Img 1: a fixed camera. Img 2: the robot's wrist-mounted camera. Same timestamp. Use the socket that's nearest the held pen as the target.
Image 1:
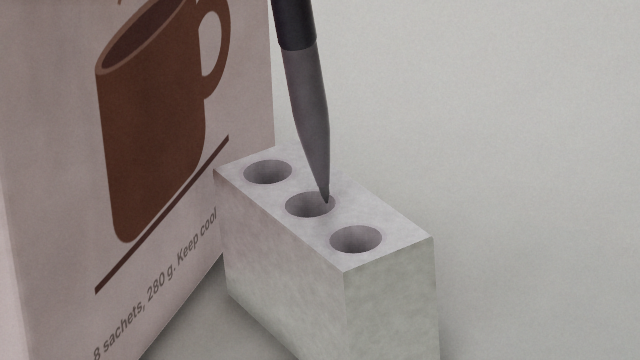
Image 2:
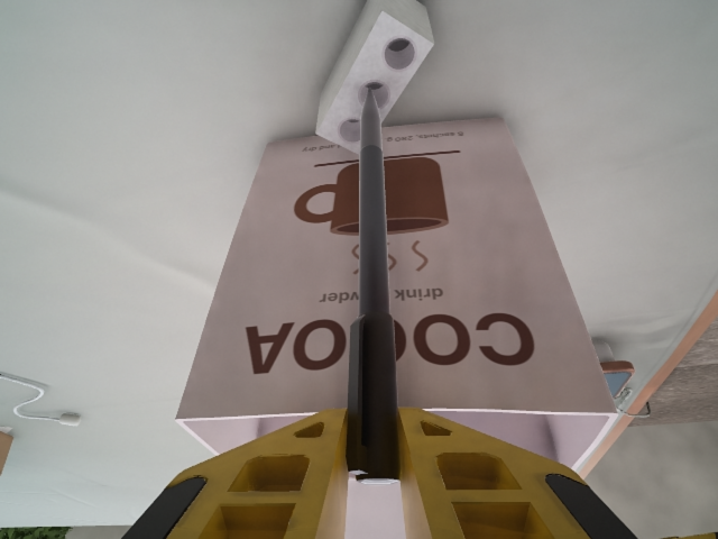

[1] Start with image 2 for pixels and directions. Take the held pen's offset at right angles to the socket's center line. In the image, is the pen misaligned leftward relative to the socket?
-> Yes
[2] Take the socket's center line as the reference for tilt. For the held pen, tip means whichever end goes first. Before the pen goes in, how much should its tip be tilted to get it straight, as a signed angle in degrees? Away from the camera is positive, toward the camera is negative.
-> +5°
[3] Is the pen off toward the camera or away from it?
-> toward
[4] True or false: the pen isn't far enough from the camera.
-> True
